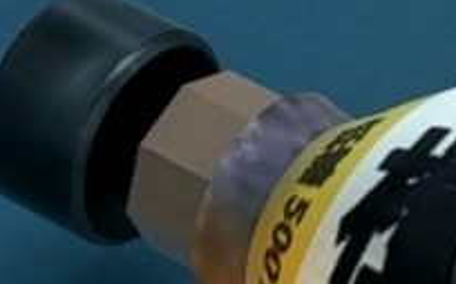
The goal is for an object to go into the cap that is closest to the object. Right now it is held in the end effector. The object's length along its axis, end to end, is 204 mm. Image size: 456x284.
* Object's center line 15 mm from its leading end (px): [280, 206]
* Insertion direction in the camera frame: [-0.77, -0.40, 0.50]
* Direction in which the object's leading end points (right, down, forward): [-0.76, -0.40, 0.50]
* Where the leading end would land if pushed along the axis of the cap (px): [160, 144]
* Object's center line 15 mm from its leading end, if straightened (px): [281, 206]

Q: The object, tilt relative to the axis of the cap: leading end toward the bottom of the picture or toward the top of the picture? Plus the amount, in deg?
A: 0°

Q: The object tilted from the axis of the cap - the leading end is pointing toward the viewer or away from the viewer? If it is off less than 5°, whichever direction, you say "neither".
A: neither

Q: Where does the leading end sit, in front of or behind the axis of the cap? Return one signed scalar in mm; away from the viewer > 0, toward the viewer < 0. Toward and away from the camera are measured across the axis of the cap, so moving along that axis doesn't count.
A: 2.1
